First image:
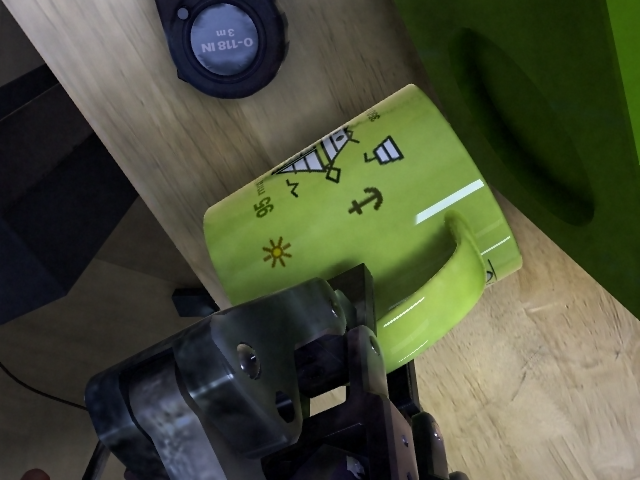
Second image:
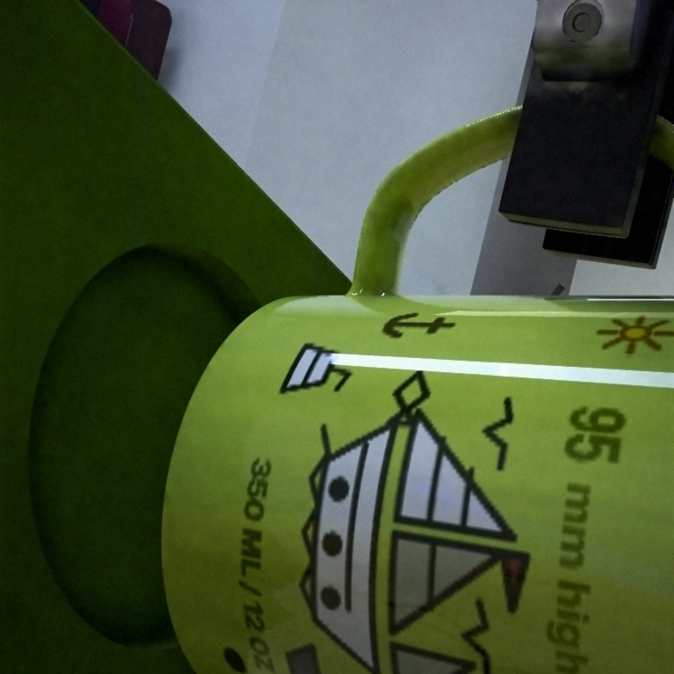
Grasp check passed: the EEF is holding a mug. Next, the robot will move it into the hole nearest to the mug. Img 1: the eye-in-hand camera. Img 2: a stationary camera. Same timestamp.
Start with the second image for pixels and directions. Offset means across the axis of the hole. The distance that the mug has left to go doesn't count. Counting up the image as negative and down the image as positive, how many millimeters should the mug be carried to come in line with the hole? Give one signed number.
-10.3 mm
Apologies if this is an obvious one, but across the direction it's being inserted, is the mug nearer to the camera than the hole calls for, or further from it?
further
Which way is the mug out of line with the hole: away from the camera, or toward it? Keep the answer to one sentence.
It is out of line away from the camera.
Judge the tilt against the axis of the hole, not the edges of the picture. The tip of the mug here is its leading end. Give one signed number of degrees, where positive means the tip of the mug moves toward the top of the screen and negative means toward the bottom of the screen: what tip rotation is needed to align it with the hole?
-5
